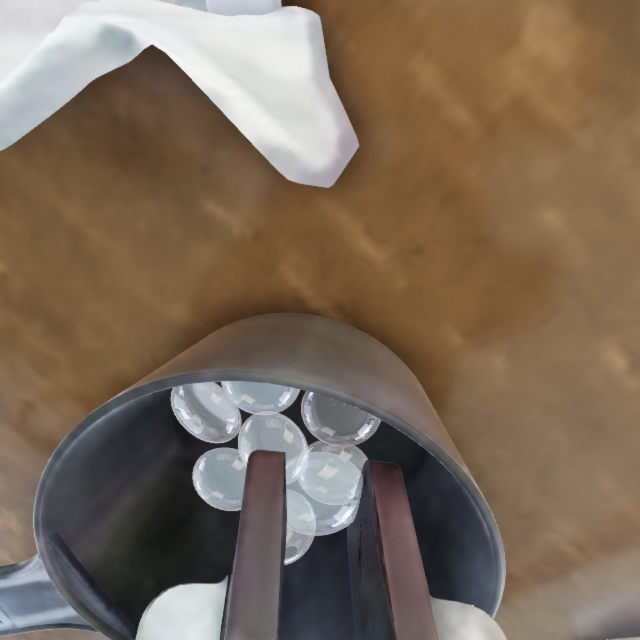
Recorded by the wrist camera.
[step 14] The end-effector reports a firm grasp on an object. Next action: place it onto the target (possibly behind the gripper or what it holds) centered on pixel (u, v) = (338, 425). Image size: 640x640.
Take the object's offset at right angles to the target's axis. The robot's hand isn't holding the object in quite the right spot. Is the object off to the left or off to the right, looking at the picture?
It's off to the left.
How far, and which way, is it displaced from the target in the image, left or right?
2.4 mm left
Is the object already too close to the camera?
No
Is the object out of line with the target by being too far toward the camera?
No
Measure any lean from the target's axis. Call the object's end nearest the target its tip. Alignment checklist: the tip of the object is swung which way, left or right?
left
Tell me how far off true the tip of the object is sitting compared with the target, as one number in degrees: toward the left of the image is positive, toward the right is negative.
10°
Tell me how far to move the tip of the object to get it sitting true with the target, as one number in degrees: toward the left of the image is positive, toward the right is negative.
-10°
